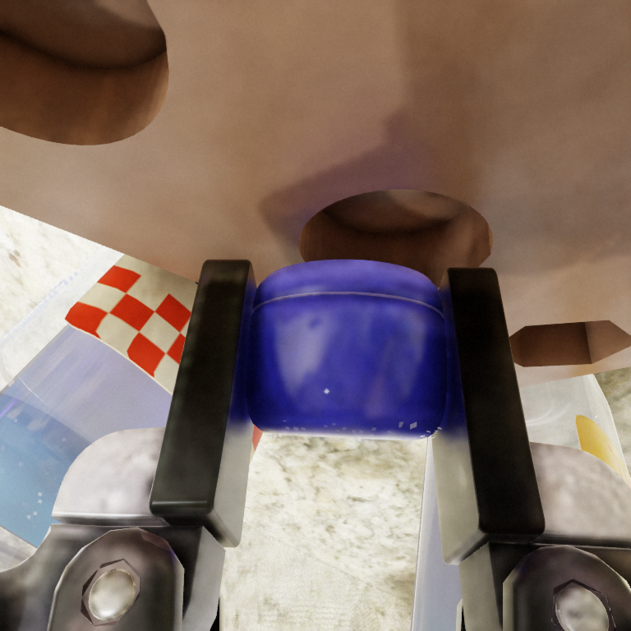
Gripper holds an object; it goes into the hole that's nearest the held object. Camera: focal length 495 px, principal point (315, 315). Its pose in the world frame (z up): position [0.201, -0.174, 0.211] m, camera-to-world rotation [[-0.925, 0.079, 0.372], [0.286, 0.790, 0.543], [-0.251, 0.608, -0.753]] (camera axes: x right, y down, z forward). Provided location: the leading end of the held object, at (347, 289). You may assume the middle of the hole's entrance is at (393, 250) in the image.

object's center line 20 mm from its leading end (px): (343, 415)
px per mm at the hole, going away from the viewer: 3.2

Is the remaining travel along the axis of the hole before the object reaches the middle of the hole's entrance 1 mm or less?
no
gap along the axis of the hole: 8.5 mm
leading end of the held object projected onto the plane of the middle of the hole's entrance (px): (349, 244)
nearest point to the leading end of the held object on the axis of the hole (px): (393, 295)

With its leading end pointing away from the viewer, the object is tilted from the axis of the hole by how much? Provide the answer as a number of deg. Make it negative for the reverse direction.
-10

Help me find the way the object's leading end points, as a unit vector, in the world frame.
[-0.02, -0.62, -0.79]

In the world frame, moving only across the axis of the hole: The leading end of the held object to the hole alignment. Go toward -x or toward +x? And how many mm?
-x, 6.6 mm

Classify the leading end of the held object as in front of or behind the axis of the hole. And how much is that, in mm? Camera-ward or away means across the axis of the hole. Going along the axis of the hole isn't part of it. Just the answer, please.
in front, 1.9 mm

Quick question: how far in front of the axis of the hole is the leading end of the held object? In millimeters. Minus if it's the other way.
1.9

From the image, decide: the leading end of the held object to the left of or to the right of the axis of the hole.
left

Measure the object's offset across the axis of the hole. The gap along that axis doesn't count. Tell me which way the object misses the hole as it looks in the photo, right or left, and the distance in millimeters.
Left, 7.5 millimeters

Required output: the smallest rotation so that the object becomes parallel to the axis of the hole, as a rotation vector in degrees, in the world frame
[10, -2, 1]
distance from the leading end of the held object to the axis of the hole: 7.7 mm
